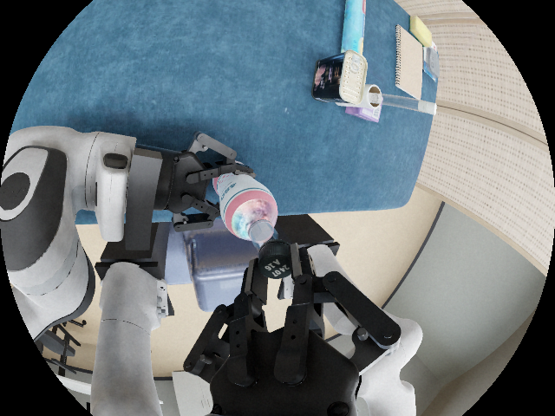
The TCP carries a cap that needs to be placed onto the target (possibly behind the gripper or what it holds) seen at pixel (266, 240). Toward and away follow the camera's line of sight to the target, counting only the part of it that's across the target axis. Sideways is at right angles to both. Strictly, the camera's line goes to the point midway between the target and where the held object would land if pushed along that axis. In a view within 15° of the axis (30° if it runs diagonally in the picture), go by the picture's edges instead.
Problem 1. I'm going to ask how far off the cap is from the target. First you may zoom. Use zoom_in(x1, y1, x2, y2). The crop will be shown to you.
zoom_in(210, 210, 310, 310)
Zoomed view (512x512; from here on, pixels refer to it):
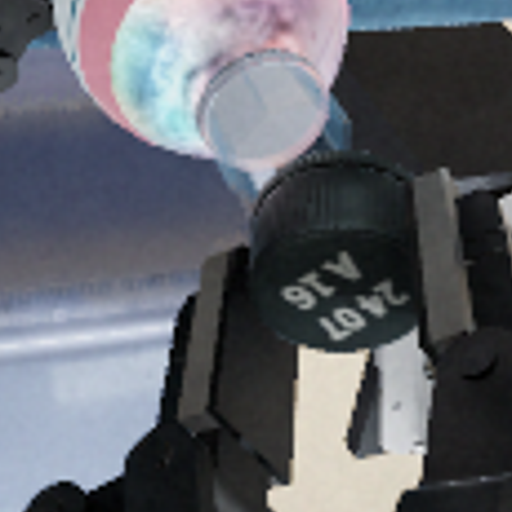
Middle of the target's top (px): [290, 156]
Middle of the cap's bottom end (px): [342, 220]
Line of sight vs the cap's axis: 41°
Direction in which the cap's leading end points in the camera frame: [0.00, -0.47, 0.88]
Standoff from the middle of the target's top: 19 mm
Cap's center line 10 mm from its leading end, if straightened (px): [365, 257]
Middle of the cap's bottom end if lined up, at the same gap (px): [329, 221]
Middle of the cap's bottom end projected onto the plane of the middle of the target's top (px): [302, 155]

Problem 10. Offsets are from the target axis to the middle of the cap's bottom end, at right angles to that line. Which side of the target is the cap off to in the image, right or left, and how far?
Right, 2 mm

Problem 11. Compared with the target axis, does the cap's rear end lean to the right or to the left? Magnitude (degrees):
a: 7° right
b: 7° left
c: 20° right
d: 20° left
d

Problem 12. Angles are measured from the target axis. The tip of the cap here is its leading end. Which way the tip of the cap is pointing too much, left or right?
It points too much to the right.

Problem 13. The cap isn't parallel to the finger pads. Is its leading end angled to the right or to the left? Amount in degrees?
0°

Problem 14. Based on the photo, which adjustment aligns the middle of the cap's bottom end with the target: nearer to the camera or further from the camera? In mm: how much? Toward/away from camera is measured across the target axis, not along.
1 mm nearer

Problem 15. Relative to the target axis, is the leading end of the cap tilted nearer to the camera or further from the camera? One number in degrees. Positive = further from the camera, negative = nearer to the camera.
10
